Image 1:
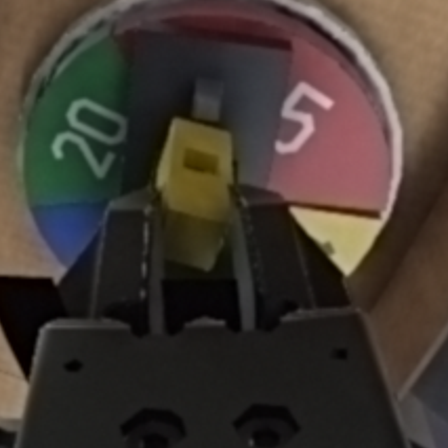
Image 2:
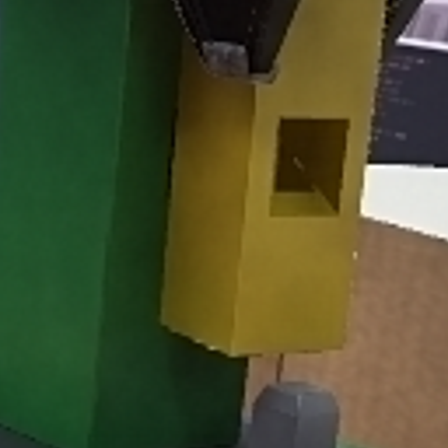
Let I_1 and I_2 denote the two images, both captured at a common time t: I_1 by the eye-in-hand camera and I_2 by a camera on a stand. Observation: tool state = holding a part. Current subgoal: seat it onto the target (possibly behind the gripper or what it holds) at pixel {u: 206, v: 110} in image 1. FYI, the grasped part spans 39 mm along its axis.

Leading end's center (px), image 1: (194, 149)
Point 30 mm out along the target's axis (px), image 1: (200, 173)
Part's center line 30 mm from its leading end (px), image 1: (191, 216)
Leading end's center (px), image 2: (250, 338)
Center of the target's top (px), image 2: (299, 387)
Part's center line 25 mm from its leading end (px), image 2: (276, 86)
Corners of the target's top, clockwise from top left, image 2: (258, 382), (300, 378), (340, 391), (298, 395)
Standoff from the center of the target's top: 3 mm
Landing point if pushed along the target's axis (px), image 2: (247, 365)
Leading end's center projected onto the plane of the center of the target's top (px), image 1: (194, 143)
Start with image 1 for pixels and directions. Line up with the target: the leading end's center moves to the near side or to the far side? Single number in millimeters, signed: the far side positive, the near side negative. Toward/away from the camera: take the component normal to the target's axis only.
-9
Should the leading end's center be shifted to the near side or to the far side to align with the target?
Near side
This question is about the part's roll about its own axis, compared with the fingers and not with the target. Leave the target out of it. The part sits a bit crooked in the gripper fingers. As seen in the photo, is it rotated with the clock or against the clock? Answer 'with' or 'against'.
with
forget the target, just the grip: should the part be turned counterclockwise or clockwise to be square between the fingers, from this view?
counterclockwise
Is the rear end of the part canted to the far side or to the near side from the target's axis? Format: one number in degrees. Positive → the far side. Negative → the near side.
-0.6
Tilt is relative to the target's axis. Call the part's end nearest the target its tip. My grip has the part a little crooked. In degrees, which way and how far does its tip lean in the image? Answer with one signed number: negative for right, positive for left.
1.9°
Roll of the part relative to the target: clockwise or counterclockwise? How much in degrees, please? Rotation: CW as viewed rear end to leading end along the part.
Clockwise, 9.3°
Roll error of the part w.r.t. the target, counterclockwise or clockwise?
Clockwise
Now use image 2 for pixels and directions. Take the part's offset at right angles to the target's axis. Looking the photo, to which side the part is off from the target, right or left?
Left
